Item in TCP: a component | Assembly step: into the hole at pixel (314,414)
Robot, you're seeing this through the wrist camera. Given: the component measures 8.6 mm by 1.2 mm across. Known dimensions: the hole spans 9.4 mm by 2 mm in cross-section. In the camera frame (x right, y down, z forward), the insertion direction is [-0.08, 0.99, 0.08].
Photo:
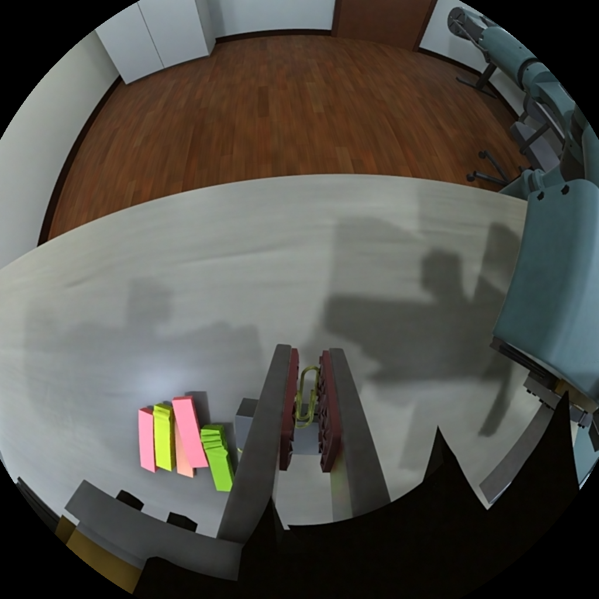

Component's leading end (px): (302, 427)
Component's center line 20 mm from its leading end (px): (306, 394)
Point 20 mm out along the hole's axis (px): (318, 378)
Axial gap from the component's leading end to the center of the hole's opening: 2.6 mm
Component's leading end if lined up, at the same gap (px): (314, 410)
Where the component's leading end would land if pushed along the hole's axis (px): (301, 432)
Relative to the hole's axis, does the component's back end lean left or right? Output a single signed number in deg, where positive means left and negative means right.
-1
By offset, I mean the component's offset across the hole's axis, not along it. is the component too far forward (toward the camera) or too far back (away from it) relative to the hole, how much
too far forward, 16.2 mm
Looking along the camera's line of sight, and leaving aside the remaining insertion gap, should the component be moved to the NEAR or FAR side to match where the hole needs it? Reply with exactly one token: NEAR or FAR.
FAR
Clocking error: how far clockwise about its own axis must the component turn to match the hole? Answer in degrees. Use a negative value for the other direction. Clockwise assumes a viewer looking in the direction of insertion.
22
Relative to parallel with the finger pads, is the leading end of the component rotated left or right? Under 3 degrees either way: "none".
none
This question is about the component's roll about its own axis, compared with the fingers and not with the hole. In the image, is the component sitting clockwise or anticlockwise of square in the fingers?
anticlockwise
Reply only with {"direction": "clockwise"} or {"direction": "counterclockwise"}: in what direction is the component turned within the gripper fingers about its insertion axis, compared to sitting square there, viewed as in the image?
{"direction": "counterclockwise"}
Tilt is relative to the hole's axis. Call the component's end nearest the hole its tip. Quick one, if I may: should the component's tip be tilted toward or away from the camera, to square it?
Toward
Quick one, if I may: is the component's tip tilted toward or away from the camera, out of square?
Away
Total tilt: 14 degrees
